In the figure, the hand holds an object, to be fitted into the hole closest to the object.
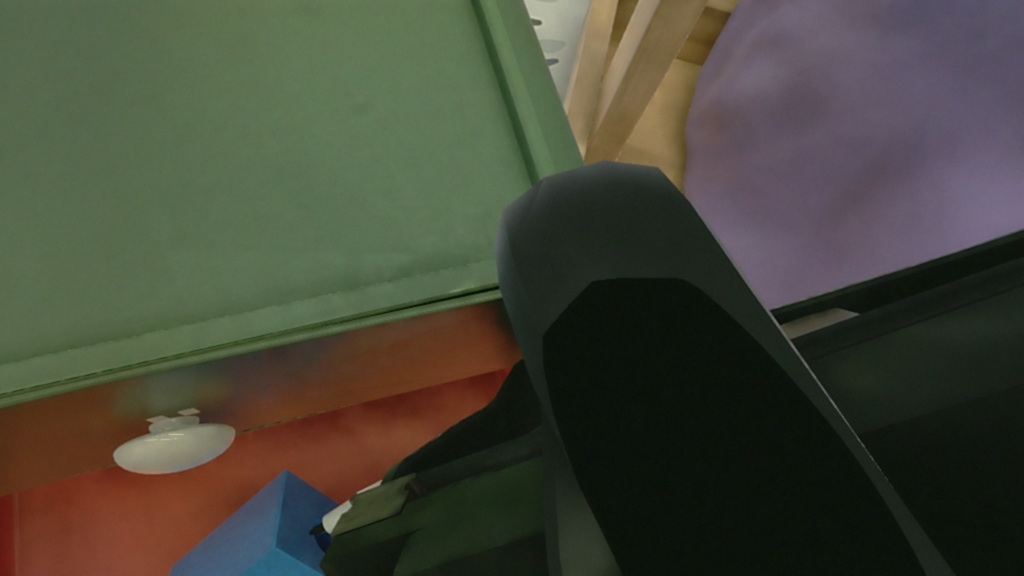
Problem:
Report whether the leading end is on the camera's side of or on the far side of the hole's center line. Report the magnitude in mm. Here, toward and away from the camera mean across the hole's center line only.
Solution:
9.2 mm to the camera's side

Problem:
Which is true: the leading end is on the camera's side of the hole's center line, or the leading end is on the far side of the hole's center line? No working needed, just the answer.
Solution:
camera's side

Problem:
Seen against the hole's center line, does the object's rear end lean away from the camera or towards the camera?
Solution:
away

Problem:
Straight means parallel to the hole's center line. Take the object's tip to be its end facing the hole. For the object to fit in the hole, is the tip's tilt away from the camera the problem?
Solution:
No

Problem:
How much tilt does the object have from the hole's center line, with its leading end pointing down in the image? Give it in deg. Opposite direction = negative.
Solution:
-13
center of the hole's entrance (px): (331, 538)
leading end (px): (310, 533)
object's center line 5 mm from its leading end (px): (328, 524)
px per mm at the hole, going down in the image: 3.9
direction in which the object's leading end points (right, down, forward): [-0.88, 0.46, 0.07]
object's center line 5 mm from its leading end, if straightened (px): (325, 520)
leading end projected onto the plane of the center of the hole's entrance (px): (303, 539)
